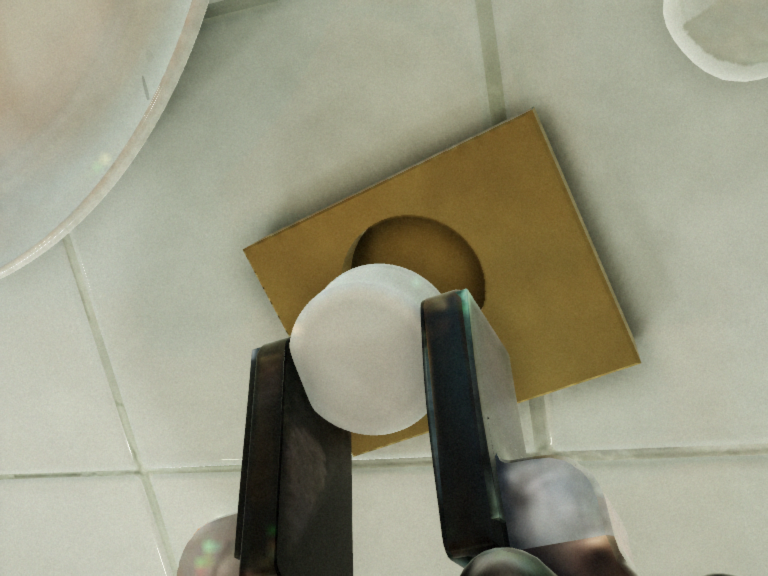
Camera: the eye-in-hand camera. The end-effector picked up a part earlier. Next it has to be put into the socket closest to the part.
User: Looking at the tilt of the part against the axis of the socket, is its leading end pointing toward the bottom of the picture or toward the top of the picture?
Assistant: down
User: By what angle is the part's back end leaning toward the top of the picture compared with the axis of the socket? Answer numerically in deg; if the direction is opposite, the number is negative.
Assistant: 4
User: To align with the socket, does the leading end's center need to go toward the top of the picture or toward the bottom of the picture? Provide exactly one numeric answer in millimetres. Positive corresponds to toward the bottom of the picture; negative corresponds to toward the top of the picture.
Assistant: 0
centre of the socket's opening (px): [411, 287]
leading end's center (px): [383, 337]
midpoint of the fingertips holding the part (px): [379, 346]
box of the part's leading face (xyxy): [312, 263, 458, 407]
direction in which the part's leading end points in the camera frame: [0.24, -0.24, 0.94]
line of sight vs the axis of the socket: 21 deg
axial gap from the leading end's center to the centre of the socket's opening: 27 mm
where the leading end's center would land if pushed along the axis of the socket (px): [414, 289]
